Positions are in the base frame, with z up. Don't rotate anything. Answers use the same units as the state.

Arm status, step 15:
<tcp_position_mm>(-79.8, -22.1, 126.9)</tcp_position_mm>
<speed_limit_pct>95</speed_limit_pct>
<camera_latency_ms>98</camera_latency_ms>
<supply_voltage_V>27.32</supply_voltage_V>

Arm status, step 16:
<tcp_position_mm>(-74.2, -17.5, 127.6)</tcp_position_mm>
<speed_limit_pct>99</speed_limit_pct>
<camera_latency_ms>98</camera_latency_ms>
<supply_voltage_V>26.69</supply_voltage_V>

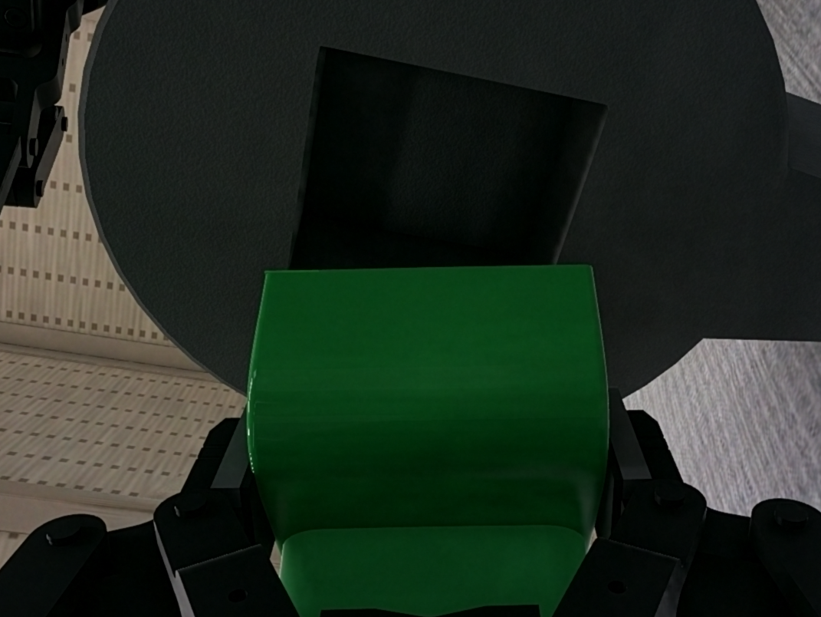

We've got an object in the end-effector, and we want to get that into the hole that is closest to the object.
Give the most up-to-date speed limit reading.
99%
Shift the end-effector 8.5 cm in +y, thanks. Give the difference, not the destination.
(0.0, 85.0, 0.0)
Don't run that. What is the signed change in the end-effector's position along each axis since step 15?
(5.6, 4.6, 0.7)
